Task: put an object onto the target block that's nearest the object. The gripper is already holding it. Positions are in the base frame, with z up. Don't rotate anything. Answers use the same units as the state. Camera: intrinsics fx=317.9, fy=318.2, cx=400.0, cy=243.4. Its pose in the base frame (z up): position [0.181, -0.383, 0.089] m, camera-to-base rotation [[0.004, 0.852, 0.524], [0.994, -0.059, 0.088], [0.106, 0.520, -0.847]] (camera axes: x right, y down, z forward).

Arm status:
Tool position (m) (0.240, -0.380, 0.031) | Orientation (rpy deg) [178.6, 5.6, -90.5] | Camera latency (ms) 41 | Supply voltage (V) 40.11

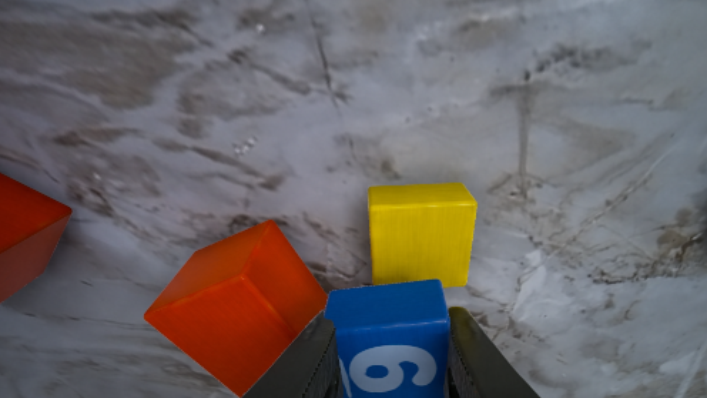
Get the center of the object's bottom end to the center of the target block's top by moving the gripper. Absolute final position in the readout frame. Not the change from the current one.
(0.226, -0.370, 0.019)
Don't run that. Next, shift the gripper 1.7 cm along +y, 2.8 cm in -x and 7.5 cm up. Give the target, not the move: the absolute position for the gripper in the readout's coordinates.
(0.212, -0.363, 0.106)
